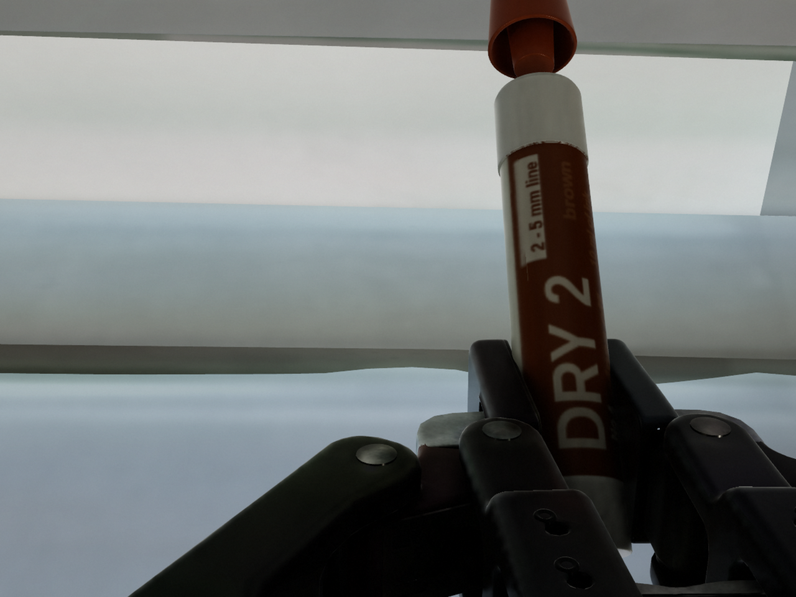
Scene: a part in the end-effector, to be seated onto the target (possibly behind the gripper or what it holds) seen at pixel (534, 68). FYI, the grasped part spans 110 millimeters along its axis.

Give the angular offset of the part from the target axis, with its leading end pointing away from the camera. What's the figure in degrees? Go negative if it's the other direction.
-4.0
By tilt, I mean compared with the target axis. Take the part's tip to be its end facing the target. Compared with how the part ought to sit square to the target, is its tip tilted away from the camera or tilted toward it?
Toward it
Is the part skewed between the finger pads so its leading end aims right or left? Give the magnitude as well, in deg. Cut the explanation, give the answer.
1.1° right
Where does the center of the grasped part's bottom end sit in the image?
(536, 98)
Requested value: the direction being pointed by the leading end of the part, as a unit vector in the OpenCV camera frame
[-0.01, -0.91, 0.42]
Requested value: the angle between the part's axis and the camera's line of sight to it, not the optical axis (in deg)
52.9
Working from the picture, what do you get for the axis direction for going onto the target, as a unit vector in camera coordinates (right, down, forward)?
[0.00, -0.87, 0.49]
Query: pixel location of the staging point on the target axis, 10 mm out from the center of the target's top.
(538, 105)
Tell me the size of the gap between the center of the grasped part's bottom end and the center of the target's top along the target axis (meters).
0.0082
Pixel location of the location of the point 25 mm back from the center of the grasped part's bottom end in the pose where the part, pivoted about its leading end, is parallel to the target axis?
(547, 198)
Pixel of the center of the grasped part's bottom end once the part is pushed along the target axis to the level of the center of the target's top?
(533, 68)
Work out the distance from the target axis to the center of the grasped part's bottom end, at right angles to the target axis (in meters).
0.0002
